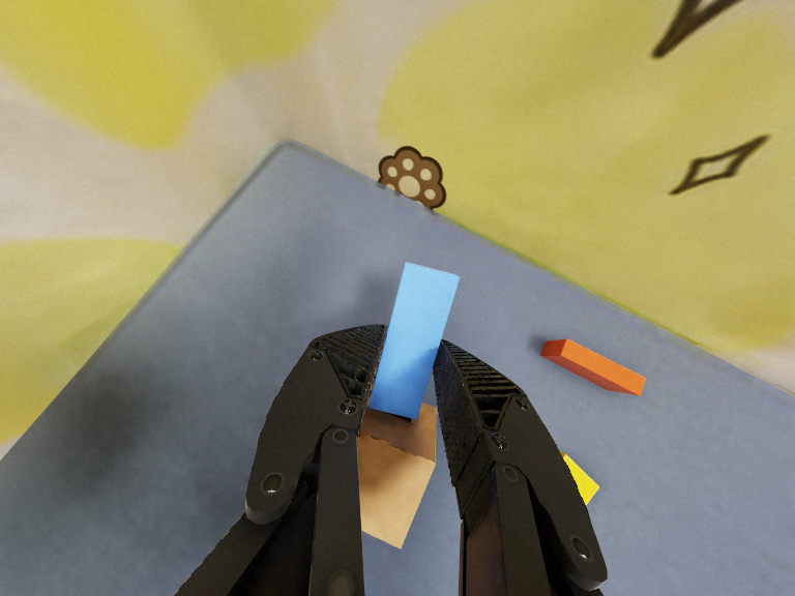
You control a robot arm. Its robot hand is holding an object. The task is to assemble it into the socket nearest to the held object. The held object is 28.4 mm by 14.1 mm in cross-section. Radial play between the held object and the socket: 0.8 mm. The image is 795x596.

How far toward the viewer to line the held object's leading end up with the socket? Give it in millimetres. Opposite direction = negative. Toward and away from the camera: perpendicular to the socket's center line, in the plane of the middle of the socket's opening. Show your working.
Leading end at (393,406), socket at (392,406)
Gap along the axis ≈ 5.1 mm
Pushed straight in, it lands at (390,413)
Its miss has a component of 7.7 px toward the viewer
Scale that way ≈ 1.04 px/mm
Offset = 7.7 / 1.04 = 7.4 mm
Final answer: -7.4
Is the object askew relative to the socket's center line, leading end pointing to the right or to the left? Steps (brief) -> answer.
Leading end at (393,406)
50 mm back along its center line: (414,327)
If it were straight, that would be at (420,329)
The difference has a component of 5.4 px to the left
At about 1.83 px/mm, that's 5.4 / 1.83 = 3.0 mm
Its rear end leans asin(3.0 / 50) = 3° that way, so its leading end points to the right
Final answer: right
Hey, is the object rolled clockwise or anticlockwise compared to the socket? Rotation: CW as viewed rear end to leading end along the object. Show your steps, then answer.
Across its leading end, its midline runs from (369,400) to (416,412)
Matched to the socket, that would run from (370,398) to (416,414)
So it's rolled about 8° anticlockwise
Final answer: anticlockwise
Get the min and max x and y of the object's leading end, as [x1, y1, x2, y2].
[367, 393, 416, 420]
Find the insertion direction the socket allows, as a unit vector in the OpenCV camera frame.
[-0.30, 0.93, 0.19]
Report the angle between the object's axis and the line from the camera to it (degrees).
55
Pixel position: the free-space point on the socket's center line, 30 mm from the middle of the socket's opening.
(406,363)
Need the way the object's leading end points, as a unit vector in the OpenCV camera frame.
[-0.24, 0.95, 0.19]
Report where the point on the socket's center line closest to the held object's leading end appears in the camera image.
(394,399)
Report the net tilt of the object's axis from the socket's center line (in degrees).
3
